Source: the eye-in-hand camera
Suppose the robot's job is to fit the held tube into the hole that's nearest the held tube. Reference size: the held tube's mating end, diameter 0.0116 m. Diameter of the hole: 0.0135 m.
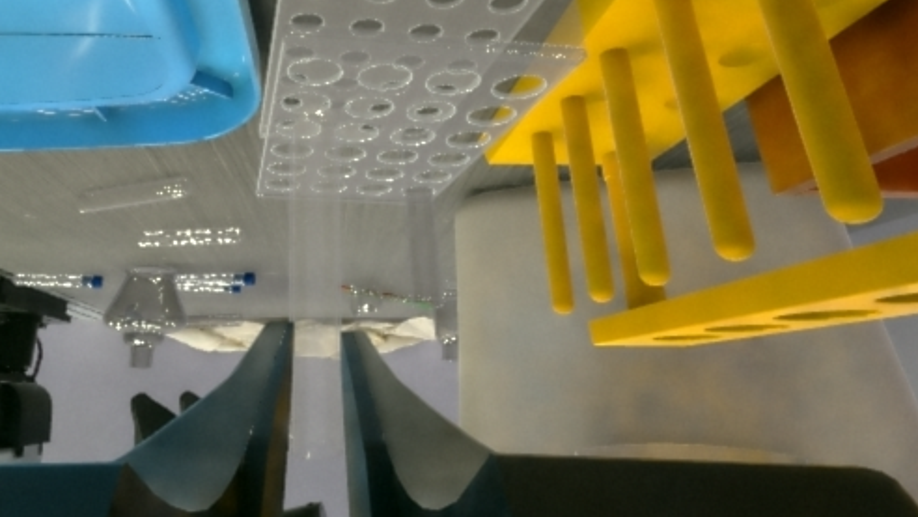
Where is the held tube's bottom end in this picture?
(314, 104)
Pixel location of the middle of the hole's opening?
(315, 72)
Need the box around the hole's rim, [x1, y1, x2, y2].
[289, 59, 341, 85]
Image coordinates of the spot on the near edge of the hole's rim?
(315, 59)
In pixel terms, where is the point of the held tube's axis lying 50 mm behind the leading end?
(315, 317)
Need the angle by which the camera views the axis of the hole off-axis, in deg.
61°
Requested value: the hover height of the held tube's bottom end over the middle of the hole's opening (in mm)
12 mm
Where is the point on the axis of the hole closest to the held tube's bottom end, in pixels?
(314, 115)
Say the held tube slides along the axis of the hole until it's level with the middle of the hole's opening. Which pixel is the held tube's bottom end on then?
(314, 60)
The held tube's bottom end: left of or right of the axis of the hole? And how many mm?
0 mm
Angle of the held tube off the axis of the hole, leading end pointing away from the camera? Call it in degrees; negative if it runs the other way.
-12
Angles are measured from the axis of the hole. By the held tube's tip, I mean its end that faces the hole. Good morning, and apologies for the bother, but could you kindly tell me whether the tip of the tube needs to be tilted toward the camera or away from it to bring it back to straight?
Away
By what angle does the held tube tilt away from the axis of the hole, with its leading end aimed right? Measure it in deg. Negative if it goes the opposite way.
-1
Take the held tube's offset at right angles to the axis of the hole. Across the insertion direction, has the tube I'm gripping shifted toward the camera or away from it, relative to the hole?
It has shifted toward the camera.
